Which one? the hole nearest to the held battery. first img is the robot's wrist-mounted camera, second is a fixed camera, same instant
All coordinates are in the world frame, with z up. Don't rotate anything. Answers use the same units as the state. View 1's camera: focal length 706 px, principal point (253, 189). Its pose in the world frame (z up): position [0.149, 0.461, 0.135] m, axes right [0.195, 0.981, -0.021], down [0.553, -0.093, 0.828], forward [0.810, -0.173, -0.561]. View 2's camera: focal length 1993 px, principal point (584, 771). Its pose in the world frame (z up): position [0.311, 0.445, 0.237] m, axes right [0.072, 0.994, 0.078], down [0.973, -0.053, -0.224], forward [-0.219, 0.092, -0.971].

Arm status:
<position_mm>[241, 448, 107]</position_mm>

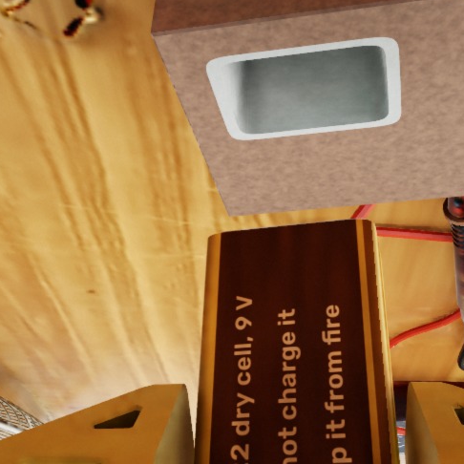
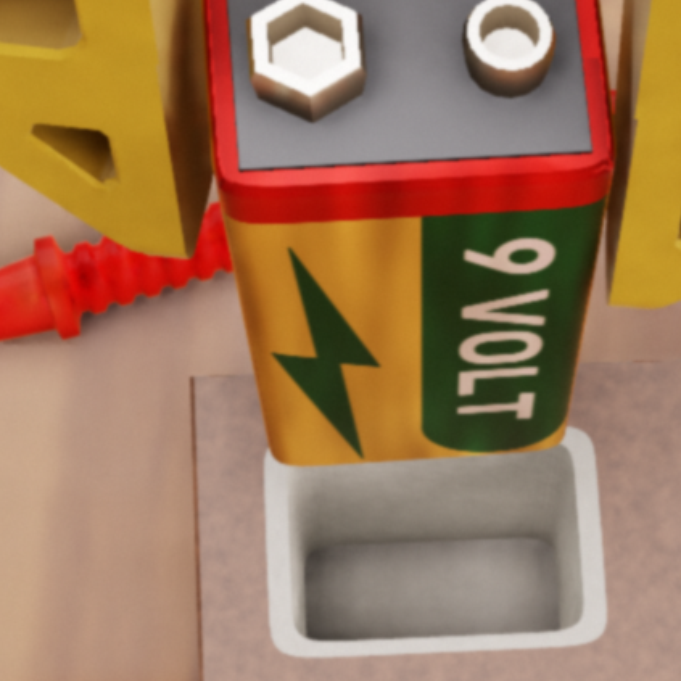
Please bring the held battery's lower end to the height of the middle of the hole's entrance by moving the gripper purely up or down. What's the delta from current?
[0, 0, -33]
